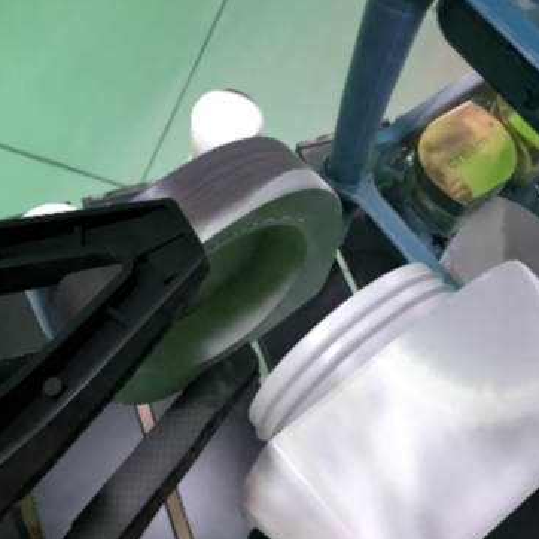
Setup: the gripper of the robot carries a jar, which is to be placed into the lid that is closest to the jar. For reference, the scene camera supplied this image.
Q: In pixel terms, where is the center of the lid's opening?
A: x=226, y=302

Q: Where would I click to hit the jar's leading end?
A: x=340, y=345

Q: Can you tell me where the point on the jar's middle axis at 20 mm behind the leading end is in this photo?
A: x=430, y=447

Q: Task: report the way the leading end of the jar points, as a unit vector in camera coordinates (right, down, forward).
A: [-0.62, -0.69, 0.36]

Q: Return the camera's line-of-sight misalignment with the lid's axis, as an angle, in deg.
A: 66

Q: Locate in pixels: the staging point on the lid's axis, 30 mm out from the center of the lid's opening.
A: x=331, y=429

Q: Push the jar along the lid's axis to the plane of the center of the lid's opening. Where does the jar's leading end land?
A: x=243, y=235

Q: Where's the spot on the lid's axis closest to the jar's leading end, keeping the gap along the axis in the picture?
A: x=312, y=406

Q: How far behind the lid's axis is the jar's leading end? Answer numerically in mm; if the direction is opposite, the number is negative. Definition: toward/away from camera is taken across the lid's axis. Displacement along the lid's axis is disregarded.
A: -17

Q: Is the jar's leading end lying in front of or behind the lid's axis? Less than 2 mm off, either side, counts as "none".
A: In front

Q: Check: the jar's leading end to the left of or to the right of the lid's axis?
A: Right

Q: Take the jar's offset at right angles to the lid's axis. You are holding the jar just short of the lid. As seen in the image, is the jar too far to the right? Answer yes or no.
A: Yes

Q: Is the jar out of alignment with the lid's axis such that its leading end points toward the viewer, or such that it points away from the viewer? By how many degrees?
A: 3° toward

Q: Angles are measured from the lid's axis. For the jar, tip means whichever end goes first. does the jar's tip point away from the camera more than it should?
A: no

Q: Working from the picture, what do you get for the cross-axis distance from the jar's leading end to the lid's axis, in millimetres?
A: 19
